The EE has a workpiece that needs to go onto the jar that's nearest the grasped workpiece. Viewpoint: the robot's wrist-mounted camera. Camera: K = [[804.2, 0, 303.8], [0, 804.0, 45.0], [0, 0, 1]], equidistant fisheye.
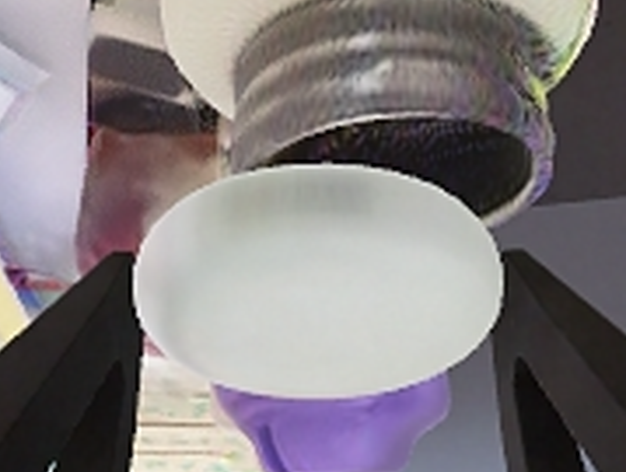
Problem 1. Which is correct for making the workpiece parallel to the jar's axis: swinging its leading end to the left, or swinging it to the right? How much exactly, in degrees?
0°
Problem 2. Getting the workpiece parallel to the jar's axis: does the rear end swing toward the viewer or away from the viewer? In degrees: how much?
10° away
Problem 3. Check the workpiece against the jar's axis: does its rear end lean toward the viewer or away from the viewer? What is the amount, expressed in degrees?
10° toward
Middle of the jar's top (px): (396, 191)
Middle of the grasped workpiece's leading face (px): (317, 252)
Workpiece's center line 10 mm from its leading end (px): (318, 314)
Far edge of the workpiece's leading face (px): (326, 321)
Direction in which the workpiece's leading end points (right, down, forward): [0.00, -0.70, 0.72]
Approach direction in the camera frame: [-0.01, -0.81, 0.59]
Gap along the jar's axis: 9.6 mm
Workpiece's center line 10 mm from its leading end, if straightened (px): (319, 318)
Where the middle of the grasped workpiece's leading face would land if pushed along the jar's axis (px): (316, 191)
